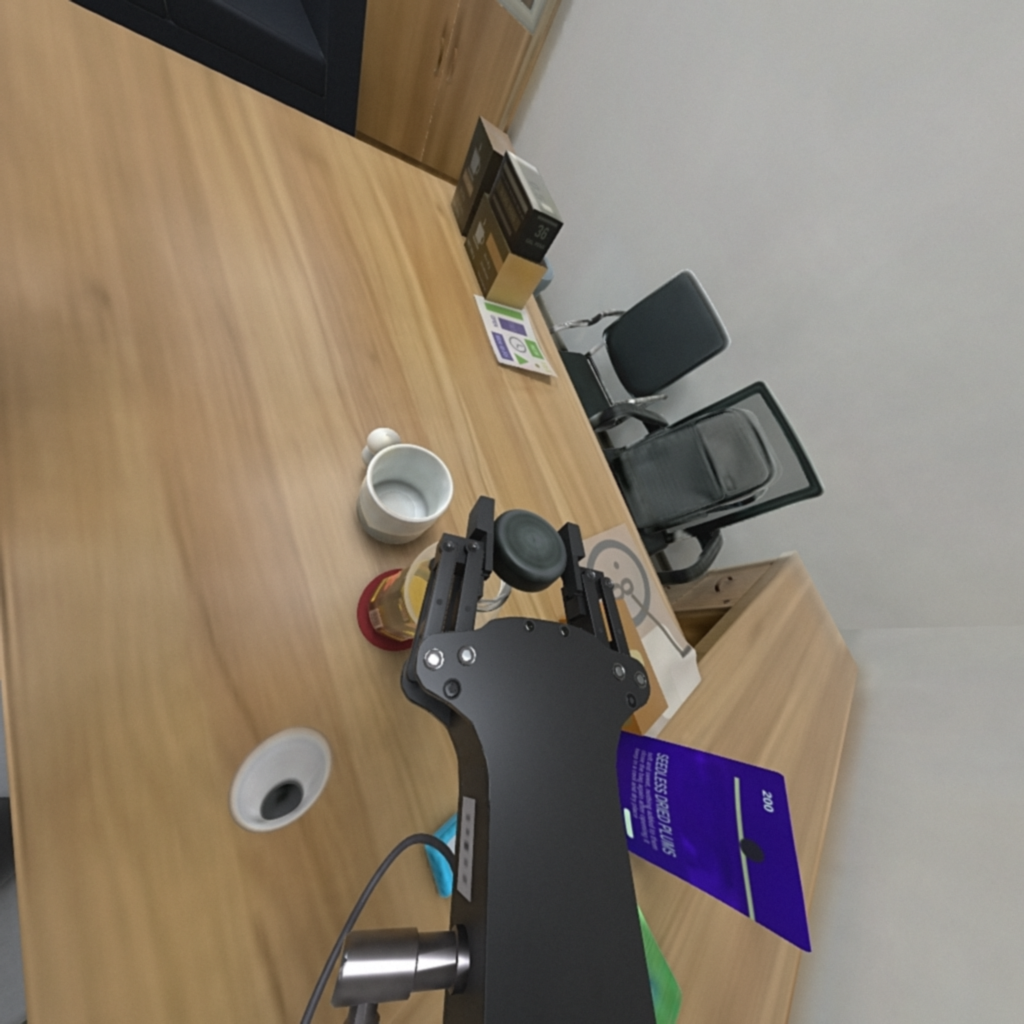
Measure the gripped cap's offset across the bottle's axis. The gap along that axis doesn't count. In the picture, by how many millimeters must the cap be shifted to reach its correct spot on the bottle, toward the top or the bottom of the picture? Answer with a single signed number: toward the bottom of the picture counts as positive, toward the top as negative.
+2.9 mm

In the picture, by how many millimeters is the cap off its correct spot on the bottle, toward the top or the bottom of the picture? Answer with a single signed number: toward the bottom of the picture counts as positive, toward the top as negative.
-2.9 mm

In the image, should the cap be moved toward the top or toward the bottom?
Bottom

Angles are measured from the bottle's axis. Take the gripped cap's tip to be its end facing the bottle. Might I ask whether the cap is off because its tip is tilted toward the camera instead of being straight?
Yes

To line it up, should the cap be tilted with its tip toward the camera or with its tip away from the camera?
Tilt it 7° with its tip away from the camera.

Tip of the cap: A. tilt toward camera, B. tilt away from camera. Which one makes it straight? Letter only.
B

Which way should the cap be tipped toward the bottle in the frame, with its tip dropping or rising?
rising

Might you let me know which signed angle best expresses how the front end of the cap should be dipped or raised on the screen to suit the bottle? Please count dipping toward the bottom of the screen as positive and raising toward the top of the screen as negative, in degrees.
-17°
